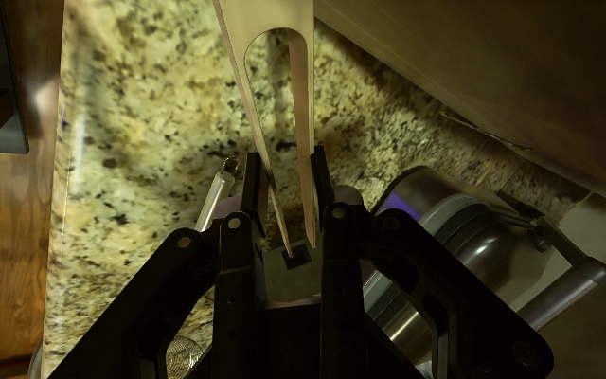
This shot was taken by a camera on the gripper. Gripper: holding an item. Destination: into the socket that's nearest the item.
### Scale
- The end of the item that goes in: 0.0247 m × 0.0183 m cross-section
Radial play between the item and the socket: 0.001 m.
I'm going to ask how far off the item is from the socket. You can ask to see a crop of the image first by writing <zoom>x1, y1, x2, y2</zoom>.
<zoom>260, 190, 360, 290</zoom>
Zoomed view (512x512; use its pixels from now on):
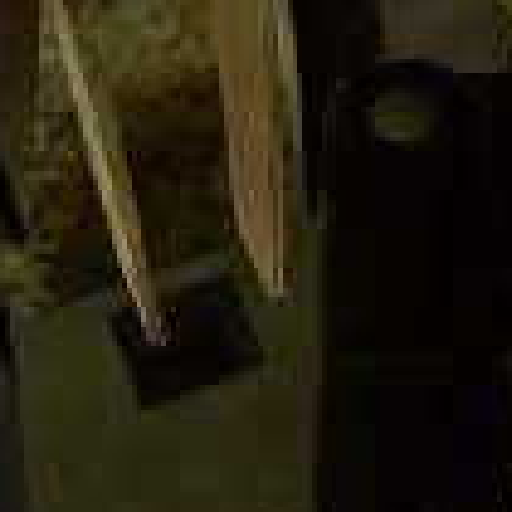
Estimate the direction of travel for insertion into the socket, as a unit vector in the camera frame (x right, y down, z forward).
[-0.04, 0.50, 0.86]
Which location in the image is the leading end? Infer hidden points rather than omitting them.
(202, 284)
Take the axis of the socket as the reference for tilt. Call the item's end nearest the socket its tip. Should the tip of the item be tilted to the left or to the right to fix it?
The tip should be tilted to the left.
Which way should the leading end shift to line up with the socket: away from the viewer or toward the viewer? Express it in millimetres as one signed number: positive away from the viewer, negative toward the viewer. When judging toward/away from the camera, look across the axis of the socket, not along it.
+0.4
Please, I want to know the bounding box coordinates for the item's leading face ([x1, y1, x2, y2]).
[122, 220, 284, 352]
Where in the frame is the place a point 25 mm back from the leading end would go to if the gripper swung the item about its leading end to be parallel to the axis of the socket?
(207, 235)
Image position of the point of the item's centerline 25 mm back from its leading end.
(194, 232)
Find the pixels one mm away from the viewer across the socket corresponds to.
4.9
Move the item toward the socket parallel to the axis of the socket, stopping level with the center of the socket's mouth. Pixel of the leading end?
(196, 341)
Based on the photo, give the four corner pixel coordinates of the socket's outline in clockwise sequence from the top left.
(107, 315), (230, 270), (267, 362), (141, 410)
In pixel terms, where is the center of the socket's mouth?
(187, 338)
